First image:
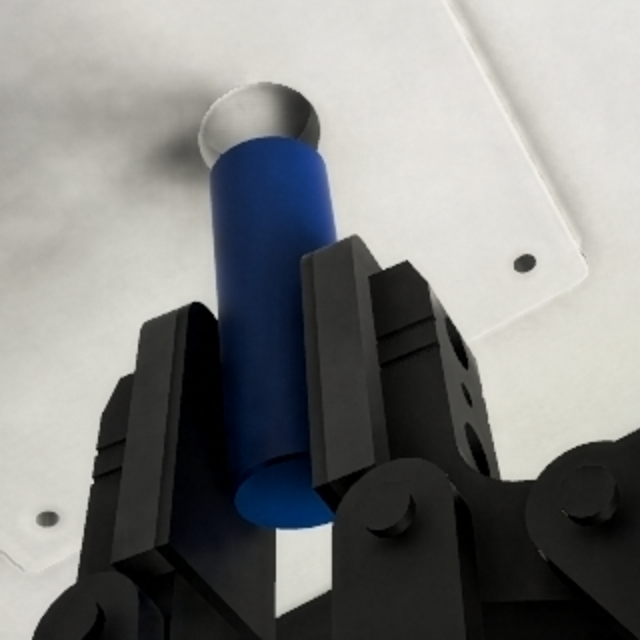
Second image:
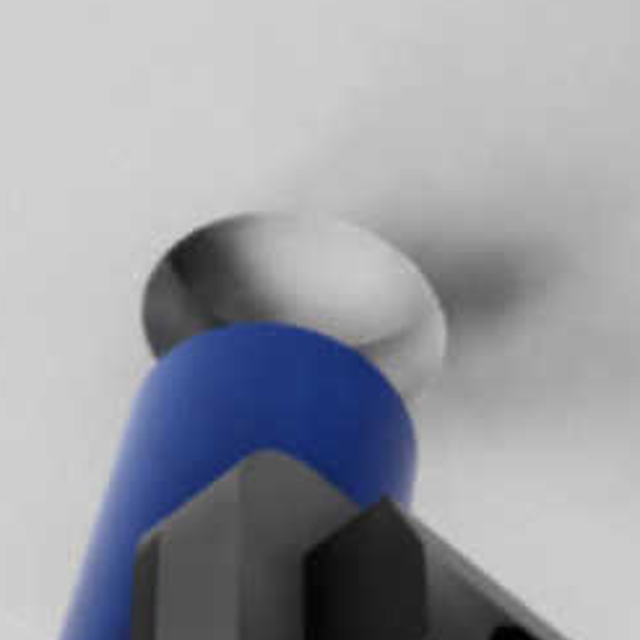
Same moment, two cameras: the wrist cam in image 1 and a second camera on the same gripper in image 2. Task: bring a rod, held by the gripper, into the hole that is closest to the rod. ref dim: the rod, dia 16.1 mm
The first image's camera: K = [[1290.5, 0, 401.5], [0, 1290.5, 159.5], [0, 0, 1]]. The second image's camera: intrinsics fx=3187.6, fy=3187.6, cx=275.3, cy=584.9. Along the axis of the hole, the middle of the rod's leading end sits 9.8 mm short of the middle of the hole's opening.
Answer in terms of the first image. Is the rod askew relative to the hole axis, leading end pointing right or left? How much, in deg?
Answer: 6° right
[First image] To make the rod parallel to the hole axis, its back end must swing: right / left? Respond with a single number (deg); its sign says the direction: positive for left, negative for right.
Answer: -6
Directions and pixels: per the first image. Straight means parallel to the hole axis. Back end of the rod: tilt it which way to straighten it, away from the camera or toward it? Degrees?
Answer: Toward the camera, 12°
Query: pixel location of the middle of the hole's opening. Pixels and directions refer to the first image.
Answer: (260, 136)
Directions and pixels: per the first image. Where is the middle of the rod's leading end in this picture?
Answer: (268, 176)
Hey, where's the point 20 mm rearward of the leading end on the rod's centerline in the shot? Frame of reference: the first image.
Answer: (280, 289)
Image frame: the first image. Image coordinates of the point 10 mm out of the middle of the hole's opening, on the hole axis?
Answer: (269, 174)
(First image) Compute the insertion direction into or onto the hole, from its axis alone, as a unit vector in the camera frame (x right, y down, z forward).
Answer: [-0.22, -0.53, 0.82]
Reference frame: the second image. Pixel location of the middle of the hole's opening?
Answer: (293, 328)
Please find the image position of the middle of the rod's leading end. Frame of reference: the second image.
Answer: (272, 445)
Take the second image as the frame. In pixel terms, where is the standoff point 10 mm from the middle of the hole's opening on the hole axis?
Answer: (271, 453)
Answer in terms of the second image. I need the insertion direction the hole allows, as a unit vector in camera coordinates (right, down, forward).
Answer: [0.12, -0.74, 0.66]
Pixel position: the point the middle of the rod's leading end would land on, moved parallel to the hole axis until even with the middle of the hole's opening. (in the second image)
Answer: (293, 323)
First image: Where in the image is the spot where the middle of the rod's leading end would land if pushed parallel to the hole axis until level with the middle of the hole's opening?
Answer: (259, 138)
